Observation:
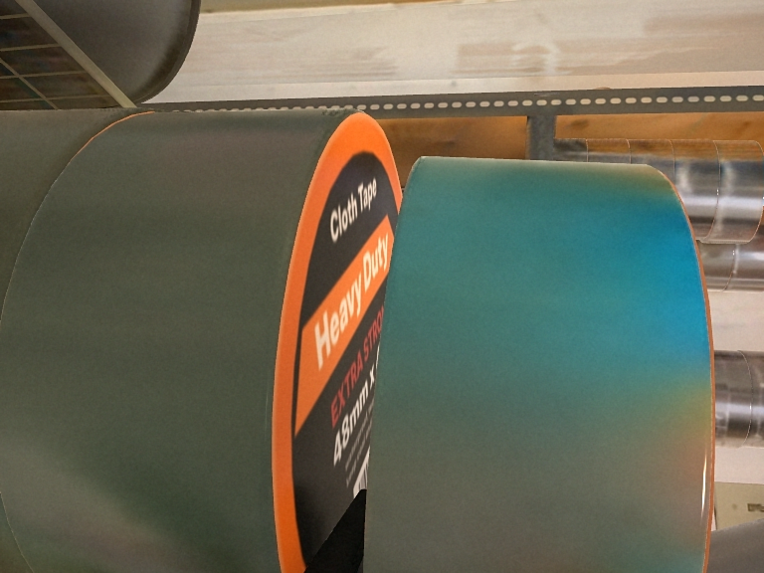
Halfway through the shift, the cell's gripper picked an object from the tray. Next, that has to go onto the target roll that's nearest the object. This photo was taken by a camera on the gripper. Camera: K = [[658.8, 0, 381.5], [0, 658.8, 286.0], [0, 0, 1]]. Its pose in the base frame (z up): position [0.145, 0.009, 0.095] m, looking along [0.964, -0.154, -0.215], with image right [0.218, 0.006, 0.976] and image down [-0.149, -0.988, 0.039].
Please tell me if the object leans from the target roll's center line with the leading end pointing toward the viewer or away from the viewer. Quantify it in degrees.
4.9° toward

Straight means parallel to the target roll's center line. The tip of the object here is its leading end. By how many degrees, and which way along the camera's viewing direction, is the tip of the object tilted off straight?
4.9° toward the camera

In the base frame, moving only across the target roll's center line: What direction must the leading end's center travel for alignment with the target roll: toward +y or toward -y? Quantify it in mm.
11.1 mm +y

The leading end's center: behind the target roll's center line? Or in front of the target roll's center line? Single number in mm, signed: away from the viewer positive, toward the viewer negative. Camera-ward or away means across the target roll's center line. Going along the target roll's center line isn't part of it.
6.3

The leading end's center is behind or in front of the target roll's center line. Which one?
Behind

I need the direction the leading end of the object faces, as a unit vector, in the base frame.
[-0.08, 0.04, -1.00]

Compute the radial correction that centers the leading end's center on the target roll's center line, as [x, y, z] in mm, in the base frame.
[-3.0, 11.1, 0.0]

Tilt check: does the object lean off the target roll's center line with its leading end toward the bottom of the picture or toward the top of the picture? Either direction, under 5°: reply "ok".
ok

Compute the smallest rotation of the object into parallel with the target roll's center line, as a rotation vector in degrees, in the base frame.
[-2, -4, 0]

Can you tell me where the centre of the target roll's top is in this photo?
[367, 370]

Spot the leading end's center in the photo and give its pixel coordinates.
[404, 412]

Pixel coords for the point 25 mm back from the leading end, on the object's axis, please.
[505, 421]

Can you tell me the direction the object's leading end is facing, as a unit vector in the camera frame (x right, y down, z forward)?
[-0.99, -0.07, 0.13]

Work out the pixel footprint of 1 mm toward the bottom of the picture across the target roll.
4.1

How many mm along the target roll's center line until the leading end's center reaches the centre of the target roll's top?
9.0 mm

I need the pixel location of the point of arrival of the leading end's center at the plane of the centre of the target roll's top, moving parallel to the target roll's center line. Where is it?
[370, 409]

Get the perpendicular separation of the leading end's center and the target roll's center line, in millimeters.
11.5
